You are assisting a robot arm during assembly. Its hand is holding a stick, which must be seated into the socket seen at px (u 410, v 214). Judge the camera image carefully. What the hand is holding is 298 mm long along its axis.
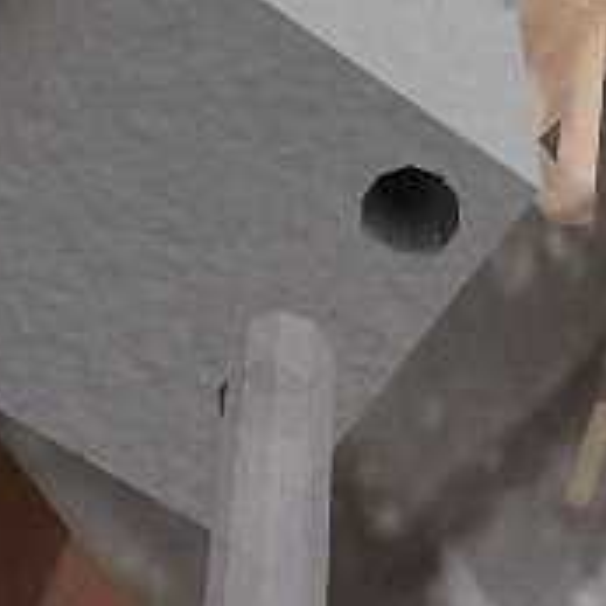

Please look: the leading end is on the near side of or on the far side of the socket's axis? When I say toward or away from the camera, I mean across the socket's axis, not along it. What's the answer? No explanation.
near side
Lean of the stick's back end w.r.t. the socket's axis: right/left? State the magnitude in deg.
0.9° left
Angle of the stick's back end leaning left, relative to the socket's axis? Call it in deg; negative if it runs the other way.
0.9
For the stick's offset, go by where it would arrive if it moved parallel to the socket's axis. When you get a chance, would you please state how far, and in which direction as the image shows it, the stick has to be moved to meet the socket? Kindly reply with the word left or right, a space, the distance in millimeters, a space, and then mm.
right 9 mm
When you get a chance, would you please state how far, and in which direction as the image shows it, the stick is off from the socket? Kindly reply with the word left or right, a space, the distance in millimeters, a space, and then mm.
left 9 mm
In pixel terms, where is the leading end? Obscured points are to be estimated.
(282, 356)
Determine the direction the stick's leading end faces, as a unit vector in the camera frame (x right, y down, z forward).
[-0.04, -0.65, 0.76]
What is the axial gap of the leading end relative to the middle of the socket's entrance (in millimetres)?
30
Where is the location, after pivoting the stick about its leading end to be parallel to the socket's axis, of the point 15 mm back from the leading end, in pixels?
(278, 475)
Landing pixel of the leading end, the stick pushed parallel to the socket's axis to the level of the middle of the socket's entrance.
(290, 160)
